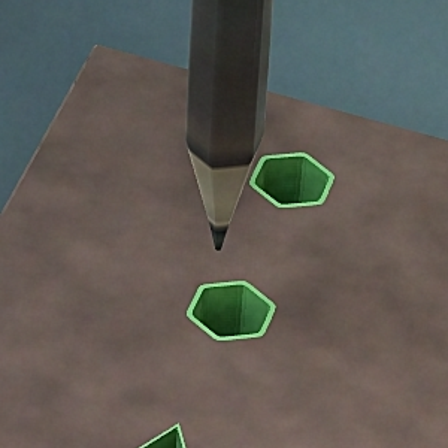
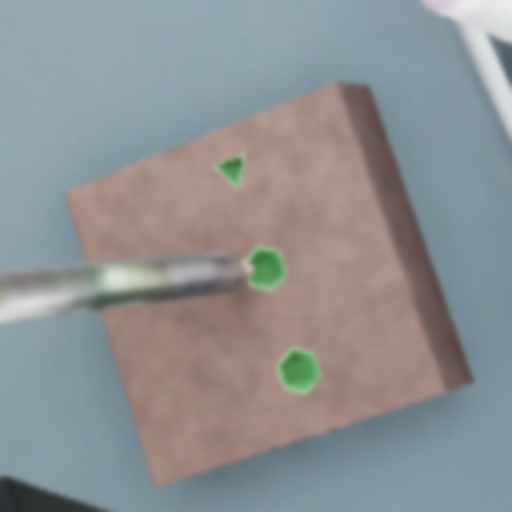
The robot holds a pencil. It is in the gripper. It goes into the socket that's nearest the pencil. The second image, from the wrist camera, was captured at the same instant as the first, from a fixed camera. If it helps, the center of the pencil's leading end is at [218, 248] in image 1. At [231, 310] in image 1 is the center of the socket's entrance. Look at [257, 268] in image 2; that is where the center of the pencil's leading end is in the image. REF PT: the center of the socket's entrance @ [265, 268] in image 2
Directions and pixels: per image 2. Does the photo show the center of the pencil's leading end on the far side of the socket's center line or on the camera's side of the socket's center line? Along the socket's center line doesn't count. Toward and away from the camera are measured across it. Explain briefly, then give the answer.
Image 2: leading end at [257, 268], socket at [265, 268]
Image 1: leading end at [218, 248], socket at [231, 310]
Let g be the gap along the axis, d the offset away from image 2's camera, and s the offset downward in image 2
s ≈ -0.2 mm
In image 2 it looks 1.3 mm out along the axis: 0.38 g + 0.93 d = 1.3
In image 1 it looks 5.8 mm out along the axis: 0.69 g - 0.33 d + 0.64 s = 5.8
Solving: g = 7.7 mm, d = -1.8 mm
Final answer: Camera's side
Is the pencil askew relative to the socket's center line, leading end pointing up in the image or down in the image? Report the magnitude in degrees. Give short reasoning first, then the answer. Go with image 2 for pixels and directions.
Leading end at [257, 268]
50 mm back along its center line: [137, 281]
If it were straight, that would be at [135, 283]
The difference has a component of 2.3 px up in the image
At about 6.48 px/mm, that's 2.3 / 6.48 = 0.4 mm
Its tail end leans asin(0.4 / 50) = 0° that way
Final answer: 0°
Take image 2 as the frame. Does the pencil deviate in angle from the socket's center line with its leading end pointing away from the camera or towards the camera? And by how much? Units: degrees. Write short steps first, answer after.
If it were straight, the pencil would be seen about 23° from end-on
It's seen about 22° from end-on
Its tail end leans 23 - 22 = 1° towards the camera, so its leading end points away from the camera
Final answer: 1° away
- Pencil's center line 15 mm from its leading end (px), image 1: [224, 135]
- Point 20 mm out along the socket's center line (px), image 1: [242, 162]
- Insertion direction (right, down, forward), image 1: [-0.17, 0.66, 0.73]
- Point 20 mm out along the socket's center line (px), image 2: [222, 274]
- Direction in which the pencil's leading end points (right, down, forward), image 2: [0.40, 0.10, 0.91]
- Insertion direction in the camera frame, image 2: [0.40, 0.09, 0.91]
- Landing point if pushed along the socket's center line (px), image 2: [273, 266]
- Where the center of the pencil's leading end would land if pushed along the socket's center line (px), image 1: [214, 304]
